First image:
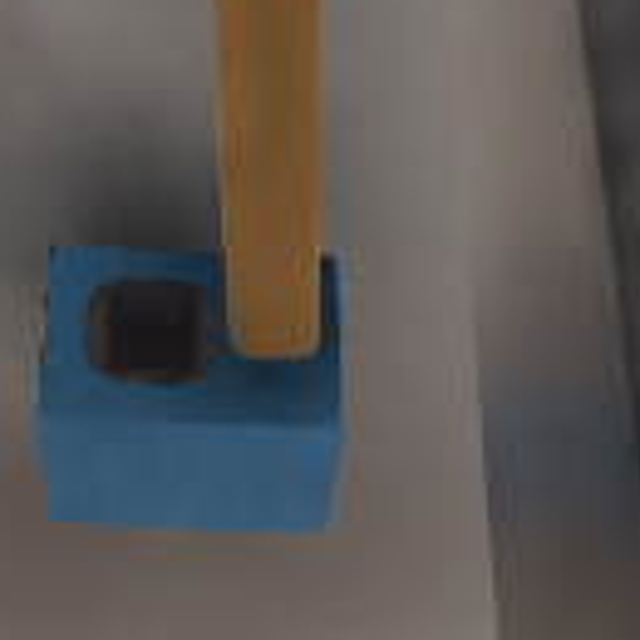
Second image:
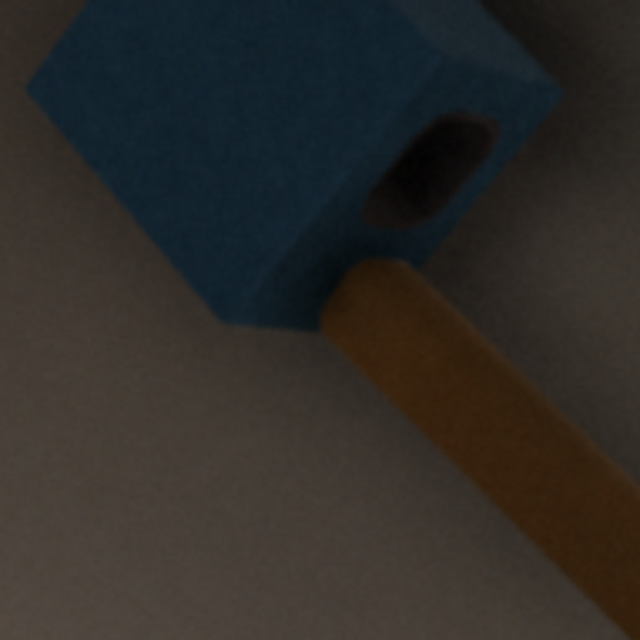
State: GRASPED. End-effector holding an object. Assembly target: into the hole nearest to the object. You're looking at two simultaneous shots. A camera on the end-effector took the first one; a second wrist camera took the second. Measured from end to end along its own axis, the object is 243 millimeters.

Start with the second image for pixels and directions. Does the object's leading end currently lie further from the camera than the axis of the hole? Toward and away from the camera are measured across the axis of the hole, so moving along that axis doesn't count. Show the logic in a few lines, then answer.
The second image: leading end at (356, 290), hole at (431, 171)
The first image: leading end at (274, 329), hole at (151, 330)
Let g be the gap along the axis, d the offset away from the second image's camera, and s the offset to the right in the second image
s ≈ -9.2 mm
In the second image it looks 2.5 mm out along the axis: 0.9 g + 0.44 d + 0.01 s = 2.5
In the first image it looks 0.4 mm out along the axis: 0.46 g + 0.83 d + 0.31 s = 0.4
Solving: g = 1.3 mm, d = 3.2 mm
So: Yes
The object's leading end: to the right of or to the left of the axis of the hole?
Left
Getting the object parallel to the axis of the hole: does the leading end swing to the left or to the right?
Right
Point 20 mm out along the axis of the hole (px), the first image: (152, 213)
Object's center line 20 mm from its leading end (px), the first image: (271, 203)
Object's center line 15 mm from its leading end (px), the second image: (503, 433)
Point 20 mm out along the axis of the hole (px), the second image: (619, 377)
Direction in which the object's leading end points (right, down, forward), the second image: [-0.67, -0.66, 0.33]
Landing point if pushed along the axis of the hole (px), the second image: (345, 276)
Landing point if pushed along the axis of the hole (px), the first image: (273, 336)
